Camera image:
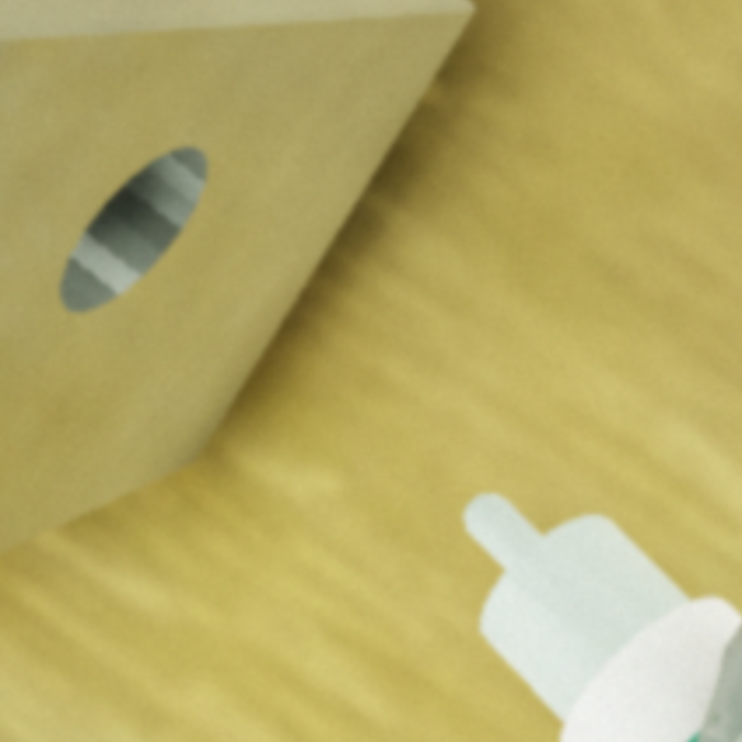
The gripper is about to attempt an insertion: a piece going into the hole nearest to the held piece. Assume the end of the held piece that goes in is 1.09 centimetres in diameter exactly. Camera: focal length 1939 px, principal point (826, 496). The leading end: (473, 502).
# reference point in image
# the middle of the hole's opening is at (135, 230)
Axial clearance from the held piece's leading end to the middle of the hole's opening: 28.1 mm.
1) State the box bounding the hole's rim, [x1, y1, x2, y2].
[60, 146, 207, 312]
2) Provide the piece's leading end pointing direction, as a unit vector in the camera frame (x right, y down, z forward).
[-0.68, -0.64, 0.35]
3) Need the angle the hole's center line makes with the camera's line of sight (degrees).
69.5 degrees
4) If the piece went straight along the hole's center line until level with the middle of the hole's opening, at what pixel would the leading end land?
(141, 243)
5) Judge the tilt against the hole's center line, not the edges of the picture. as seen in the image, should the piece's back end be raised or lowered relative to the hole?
it should be raised.
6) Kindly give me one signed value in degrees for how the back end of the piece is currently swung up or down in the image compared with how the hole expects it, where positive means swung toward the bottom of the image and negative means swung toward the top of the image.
+7.1°
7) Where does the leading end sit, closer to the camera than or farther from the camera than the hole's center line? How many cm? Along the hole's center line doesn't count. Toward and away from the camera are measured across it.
Farther, 0.22 cm
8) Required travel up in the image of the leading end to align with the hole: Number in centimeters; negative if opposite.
0.04
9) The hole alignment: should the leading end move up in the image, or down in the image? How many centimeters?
Up, 0.04 cm
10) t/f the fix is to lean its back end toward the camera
false
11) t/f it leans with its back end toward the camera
true
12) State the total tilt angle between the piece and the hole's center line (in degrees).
20.9 degrees
